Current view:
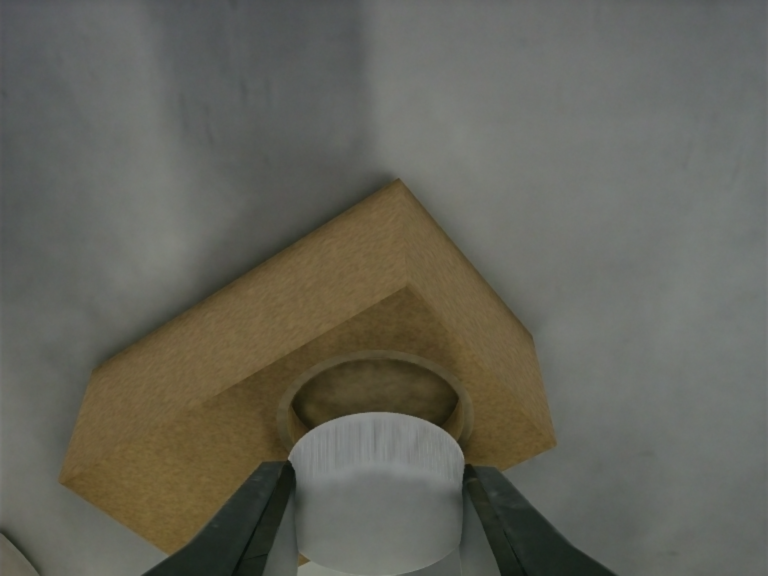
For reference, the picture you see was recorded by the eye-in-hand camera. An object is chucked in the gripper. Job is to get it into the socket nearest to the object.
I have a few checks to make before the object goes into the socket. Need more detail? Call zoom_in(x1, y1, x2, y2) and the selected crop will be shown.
zoom_in(230, 276, 530, 576)
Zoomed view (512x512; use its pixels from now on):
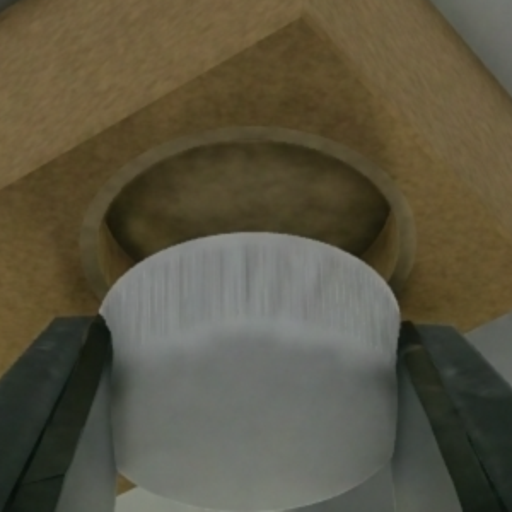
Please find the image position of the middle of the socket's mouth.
(248, 250)
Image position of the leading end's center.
(248, 328)
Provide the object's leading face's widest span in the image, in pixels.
304 px
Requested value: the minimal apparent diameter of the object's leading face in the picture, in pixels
183 px
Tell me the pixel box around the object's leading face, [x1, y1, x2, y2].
[96, 230, 399, 415]
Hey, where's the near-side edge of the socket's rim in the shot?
(245, 139)
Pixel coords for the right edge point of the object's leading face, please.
(400, 323)
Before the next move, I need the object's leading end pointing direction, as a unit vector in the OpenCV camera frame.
[-0.03, -0.68, 0.74]
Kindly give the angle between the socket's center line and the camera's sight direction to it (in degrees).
47°
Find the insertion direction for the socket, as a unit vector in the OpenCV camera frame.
[-0.03, -0.63, 0.78]
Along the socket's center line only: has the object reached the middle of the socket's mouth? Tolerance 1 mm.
No
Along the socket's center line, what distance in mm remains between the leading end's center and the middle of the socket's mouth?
7.6 mm
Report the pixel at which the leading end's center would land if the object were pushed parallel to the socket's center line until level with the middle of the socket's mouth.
(247, 267)
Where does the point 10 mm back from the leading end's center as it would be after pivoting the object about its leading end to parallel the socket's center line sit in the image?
(251, 417)
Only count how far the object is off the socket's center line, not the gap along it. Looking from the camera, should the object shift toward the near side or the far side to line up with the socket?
Near side
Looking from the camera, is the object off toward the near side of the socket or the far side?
Far side
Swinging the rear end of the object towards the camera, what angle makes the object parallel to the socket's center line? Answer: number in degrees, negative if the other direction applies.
4
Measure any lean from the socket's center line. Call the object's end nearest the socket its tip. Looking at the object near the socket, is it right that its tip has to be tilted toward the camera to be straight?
No
